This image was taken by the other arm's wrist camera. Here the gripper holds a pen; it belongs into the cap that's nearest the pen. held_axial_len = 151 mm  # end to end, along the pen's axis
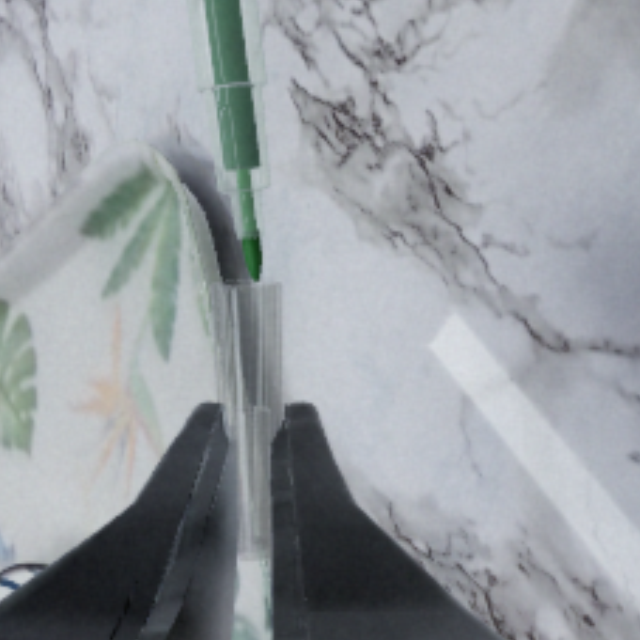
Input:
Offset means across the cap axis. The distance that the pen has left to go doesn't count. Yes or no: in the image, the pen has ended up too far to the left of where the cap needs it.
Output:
No

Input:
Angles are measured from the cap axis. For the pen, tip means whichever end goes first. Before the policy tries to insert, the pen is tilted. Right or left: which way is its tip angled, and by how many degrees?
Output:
Right, 6 degrees

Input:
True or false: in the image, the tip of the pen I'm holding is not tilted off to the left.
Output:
True

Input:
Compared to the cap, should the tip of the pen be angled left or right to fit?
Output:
Left.
